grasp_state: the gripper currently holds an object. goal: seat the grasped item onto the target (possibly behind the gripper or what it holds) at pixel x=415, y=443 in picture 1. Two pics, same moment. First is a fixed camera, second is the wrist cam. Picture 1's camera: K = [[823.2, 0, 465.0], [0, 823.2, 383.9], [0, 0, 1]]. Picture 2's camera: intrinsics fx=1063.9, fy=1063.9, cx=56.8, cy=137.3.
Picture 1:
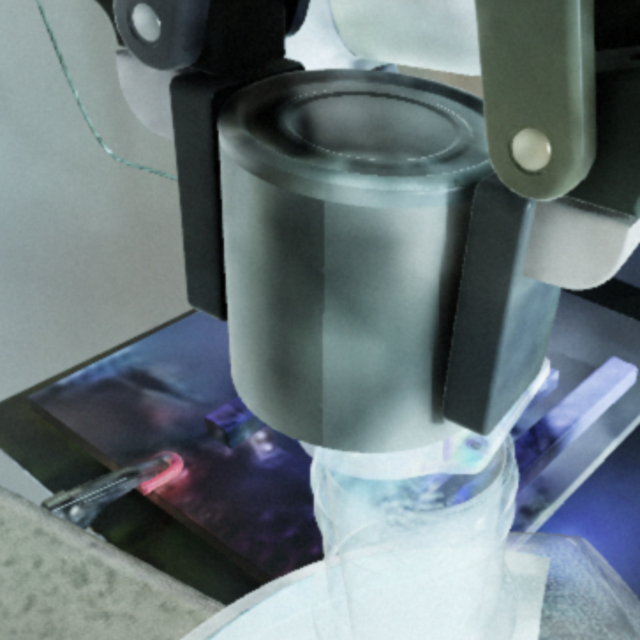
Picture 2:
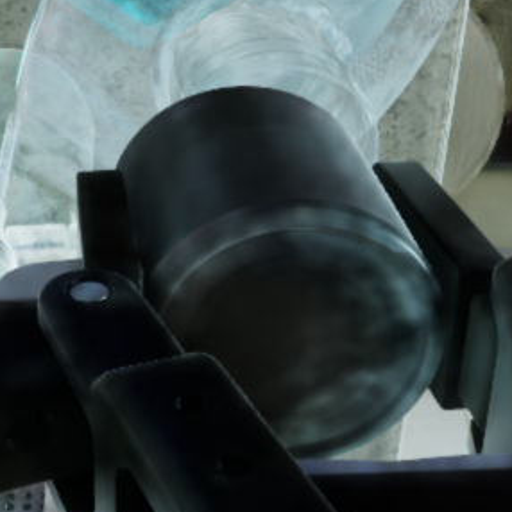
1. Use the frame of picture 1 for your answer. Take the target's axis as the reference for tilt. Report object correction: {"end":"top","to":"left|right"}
{"end":"top","to":"left"}
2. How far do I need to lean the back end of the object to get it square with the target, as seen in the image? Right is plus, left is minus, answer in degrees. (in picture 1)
-3.8°
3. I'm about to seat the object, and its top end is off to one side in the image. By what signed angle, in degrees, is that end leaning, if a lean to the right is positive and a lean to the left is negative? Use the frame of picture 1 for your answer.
3.8°
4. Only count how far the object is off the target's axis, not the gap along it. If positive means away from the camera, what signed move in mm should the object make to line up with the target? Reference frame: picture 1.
-4 mm
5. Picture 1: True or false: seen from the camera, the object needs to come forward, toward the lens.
True
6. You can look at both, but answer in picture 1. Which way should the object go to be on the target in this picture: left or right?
right
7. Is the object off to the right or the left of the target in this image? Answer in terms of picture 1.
The left
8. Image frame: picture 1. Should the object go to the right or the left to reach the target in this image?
The right
